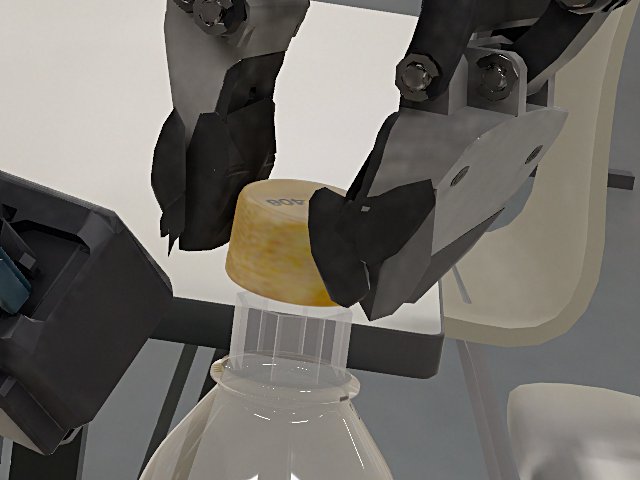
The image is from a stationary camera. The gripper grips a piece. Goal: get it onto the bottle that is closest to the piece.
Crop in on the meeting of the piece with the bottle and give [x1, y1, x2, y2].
[240, 150, 490, 400]
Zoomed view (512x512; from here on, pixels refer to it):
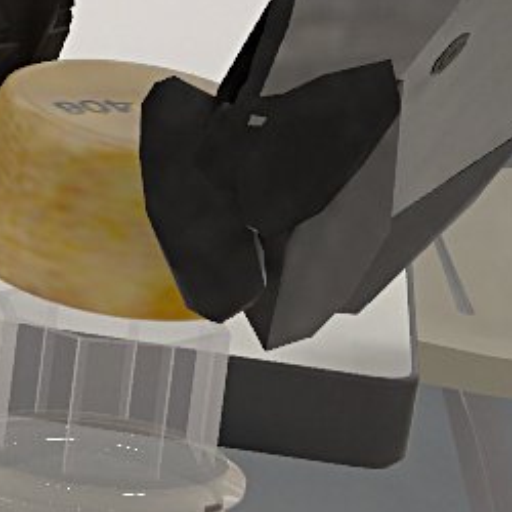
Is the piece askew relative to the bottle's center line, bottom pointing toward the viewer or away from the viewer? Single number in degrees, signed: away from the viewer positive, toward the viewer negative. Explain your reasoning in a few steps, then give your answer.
If it were straight, the piece would be seen about 76° from end-on
It's seen about 71° from end-on
Its upper end leans 76 - 71 = 5° toward the viewer, so its bottom points away from the viewer
=> 5
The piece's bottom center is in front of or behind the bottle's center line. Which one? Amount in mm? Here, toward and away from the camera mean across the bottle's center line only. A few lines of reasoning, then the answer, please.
Bottom at (115, 267), bottle at (110, 312)
Gap along the axis ≈ 3.2 mm
Pushed straight on, it lands at (111, 299)
Its miss has a component of 13.3 px away from the viewer
Scale that way ≈ 2.61 px/mm
Offset = 13.3 / 2.61 = 5.1 mm
=> behind, 5.1 mm
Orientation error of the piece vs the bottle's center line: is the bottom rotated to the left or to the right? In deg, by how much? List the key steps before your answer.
Bottom at (115, 267)
10 mm back along its center line: (131, 172)
If it were straight, that would be at (127, 169)
The difference has a component of 4.4 px to the right
At about 10.26 px/mm, that's 4.4 / 10.26 = 0.4 mm
Its upper end leans asin(0.4 / 10) = 2° that way, so its bottom points to the left
=> left, 2°
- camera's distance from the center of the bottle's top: 50.1 cm
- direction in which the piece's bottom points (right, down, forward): [-0.17, 0.93, 0.32]
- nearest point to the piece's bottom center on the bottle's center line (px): (114, 280)
